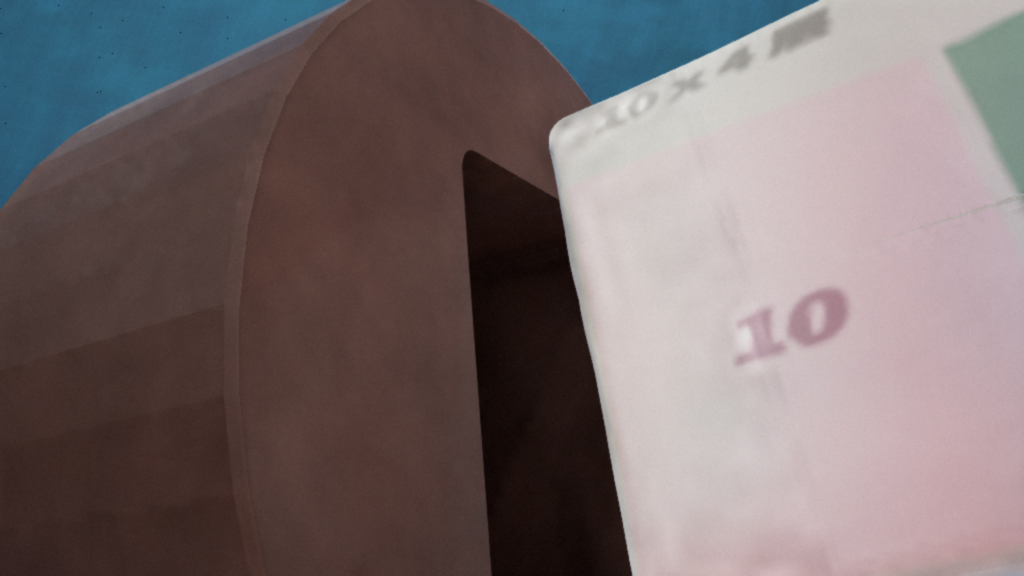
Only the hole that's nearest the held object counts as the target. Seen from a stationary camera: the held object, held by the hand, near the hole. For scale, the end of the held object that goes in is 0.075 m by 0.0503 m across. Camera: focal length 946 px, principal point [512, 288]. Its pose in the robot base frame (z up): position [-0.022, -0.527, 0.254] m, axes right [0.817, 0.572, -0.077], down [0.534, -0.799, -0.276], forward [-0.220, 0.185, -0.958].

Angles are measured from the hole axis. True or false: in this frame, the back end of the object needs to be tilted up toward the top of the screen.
False

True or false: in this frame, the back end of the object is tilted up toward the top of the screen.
True

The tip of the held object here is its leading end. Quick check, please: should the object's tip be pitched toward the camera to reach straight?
No

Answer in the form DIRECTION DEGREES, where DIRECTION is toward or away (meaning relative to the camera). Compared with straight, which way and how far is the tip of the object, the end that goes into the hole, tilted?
toward 2.1

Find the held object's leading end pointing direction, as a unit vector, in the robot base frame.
[-0.61, -0.66, -0.43]

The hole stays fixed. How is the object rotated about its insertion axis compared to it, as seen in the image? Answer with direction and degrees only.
clockwise 5.7 degrees

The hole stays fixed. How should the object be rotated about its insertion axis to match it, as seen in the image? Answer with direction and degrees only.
counterclockwise 5.7 degrees

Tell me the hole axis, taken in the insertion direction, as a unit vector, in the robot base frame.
[-0.68, -0.57, -0.45]

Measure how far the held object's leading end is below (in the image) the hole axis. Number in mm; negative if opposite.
-1.8

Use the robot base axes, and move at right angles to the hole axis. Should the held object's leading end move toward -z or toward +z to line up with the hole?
+z

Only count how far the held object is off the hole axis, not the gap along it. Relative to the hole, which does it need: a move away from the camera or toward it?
toward

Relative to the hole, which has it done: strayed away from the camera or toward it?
away
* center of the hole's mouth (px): [568, 416]
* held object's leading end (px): [648, 390]
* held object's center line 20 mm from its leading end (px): [773, 351]
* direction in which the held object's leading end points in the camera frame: [-0.84, 0.32, 0.43]
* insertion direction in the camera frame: [-0.85, 0.22, 0.48]
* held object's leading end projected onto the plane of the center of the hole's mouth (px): [571, 404]
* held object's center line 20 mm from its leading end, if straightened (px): [776, 366]
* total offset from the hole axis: 2.5 mm
